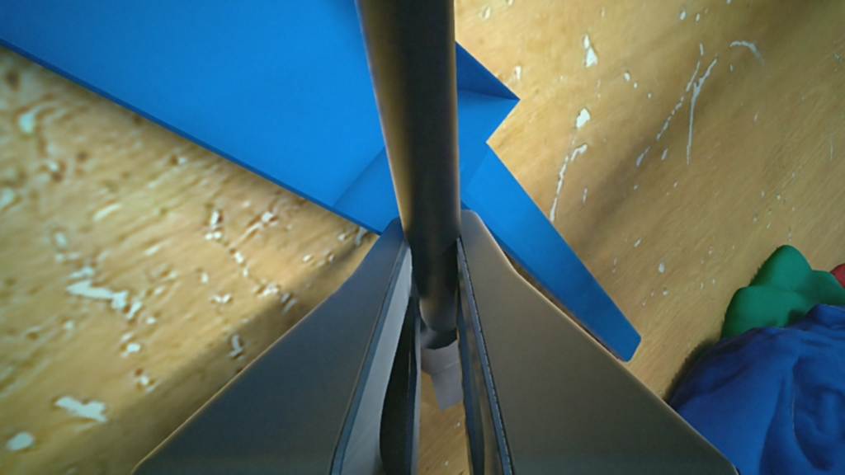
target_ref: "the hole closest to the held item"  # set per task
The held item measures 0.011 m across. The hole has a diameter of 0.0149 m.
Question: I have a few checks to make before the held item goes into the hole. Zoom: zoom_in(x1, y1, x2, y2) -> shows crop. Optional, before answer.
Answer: zoom_in(320, 170, 530, 380)
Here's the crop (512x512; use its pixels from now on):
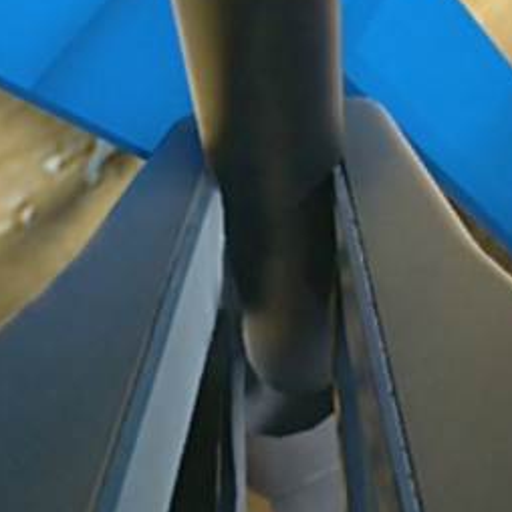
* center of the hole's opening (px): [281, 378]
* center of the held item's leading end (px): [299, 350]
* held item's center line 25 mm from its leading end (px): [286, 246]
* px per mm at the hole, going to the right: 9.4
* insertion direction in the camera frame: [0.15, 0.71, 0.69]
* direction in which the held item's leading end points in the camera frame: [0.08, 0.50, 0.86]
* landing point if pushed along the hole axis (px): [301, 361]

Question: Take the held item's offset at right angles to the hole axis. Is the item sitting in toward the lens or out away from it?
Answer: out

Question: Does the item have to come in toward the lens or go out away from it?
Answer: in

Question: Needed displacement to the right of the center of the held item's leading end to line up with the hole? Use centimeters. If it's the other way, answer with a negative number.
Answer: -0.25

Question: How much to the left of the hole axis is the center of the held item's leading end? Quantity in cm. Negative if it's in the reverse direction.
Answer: -0.25

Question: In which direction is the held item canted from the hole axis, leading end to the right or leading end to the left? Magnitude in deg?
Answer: 1° left

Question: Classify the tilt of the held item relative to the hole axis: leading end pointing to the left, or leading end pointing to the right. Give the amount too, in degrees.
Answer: 1° left

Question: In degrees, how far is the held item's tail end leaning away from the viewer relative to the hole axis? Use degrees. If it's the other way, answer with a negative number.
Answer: -17

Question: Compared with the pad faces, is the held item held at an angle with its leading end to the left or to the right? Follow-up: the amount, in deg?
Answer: 0°
